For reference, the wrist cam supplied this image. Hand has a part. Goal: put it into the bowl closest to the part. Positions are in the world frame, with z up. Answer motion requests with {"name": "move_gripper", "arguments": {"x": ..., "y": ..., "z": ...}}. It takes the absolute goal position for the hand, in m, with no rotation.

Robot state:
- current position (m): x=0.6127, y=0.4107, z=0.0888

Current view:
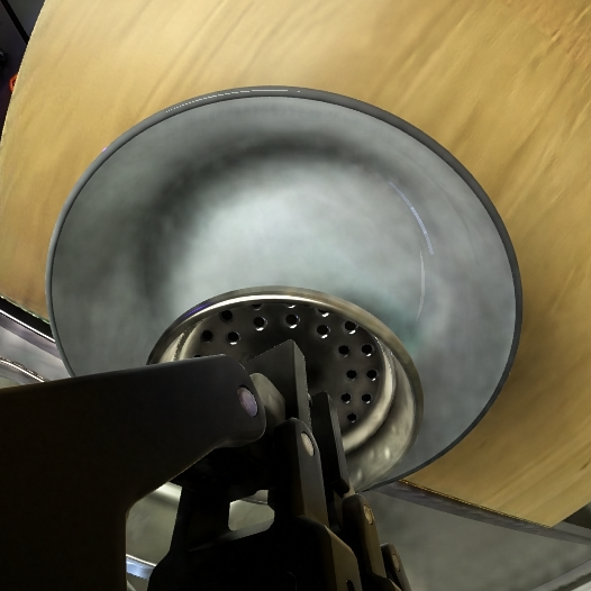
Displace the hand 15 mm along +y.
{"name": "move_gripper", "arguments": {"x": 0.6127, "y": 0.4257, "z": 0.0888}}
